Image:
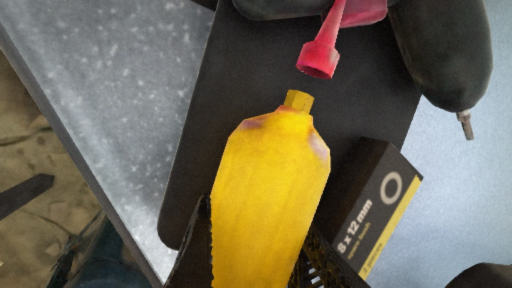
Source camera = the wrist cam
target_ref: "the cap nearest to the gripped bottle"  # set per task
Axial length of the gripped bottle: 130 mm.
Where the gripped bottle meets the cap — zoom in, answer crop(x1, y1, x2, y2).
crop(220, 30, 370, 180)
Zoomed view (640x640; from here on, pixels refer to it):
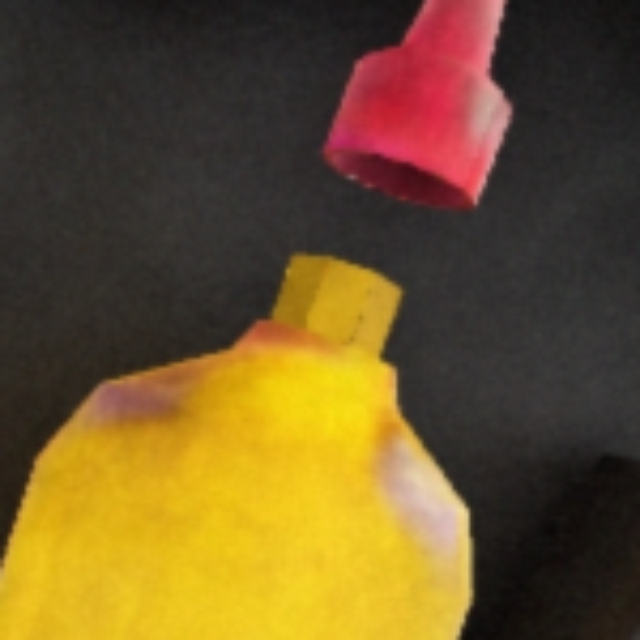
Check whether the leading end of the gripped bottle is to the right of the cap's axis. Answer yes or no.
no
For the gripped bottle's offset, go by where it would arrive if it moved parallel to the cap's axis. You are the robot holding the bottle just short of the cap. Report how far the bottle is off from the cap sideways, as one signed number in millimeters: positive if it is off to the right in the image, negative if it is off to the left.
-1.5 mm
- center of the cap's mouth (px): (398, 178)
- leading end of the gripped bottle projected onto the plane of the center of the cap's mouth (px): (385, 177)
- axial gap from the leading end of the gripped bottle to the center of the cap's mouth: 13.1 mm
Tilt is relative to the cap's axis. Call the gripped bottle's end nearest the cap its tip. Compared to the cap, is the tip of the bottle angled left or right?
Left.
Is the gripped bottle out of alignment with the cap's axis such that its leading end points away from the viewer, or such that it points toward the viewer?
away
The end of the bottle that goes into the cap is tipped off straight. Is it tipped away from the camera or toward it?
away
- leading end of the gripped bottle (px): (344, 277)
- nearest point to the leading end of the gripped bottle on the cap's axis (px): (356, 280)
